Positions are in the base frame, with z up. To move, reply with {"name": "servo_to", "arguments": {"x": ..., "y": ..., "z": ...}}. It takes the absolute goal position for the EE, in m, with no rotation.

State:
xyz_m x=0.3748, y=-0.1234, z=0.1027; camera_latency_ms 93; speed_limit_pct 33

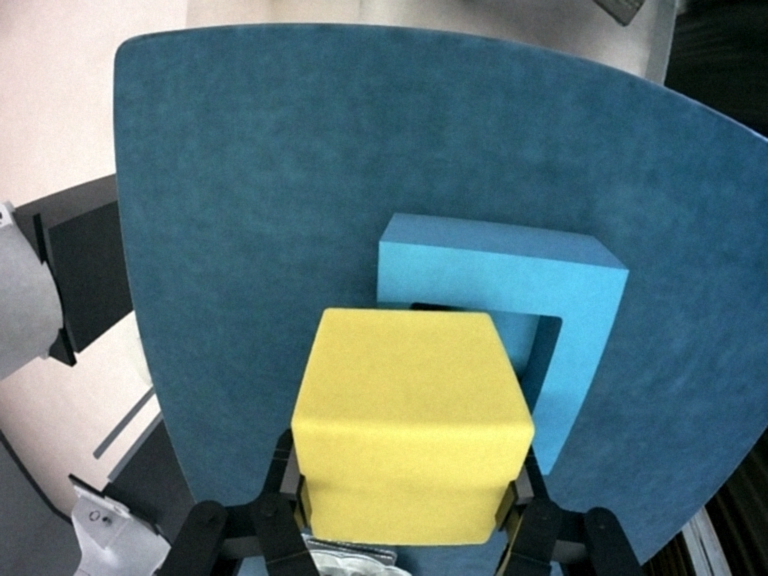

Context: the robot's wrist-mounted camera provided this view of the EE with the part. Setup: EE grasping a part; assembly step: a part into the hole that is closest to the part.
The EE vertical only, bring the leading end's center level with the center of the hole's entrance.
{"name": "servo_to", "arguments": {"x": 0.3748, "y": -0.1234, "z": 0.0913}}
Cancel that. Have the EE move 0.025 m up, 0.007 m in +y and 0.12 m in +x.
{"name": "servo_to", "arguments": {"x": 0.4948, "y": -0.1164, "z": 0.1277}}
